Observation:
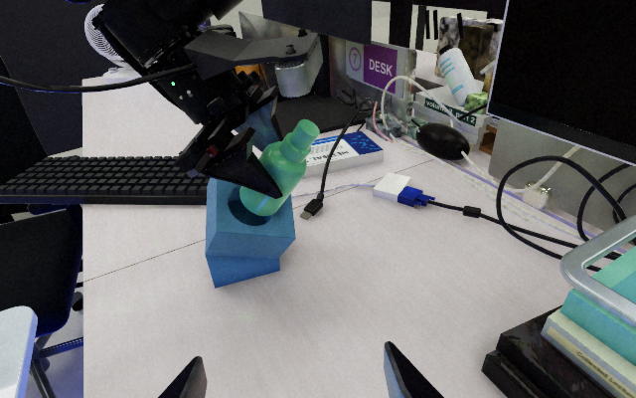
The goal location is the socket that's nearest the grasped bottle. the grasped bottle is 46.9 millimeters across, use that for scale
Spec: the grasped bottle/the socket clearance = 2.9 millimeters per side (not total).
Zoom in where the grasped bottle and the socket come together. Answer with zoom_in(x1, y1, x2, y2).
zoom_in(170, 80, 330, 240)
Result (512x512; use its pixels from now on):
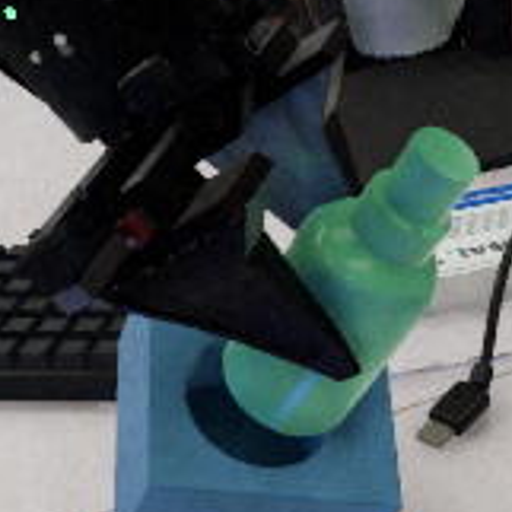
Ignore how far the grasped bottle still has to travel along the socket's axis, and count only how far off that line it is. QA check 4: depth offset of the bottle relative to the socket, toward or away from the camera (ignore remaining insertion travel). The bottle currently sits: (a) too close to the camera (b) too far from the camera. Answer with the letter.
b
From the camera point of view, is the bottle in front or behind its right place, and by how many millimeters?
Behind, 6.7 mm
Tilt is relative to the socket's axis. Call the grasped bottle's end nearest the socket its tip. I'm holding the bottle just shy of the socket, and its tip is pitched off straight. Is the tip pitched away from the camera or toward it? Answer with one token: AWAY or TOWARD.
TOWARD
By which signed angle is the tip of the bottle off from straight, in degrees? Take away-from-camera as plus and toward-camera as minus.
-8.4°
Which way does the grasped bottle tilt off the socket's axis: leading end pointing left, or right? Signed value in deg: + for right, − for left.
-3.5
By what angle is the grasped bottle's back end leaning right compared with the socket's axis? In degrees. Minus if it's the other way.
3.5
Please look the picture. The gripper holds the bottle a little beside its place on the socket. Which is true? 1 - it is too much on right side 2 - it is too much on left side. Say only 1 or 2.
1
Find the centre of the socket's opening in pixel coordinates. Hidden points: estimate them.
[262, 399]
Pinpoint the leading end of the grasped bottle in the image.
[285, 381]
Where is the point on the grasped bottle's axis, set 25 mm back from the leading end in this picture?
[316, 337]
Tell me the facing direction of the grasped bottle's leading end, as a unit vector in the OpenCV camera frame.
[-0.51, 0.58, 0.63]
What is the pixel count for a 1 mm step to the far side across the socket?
2.4
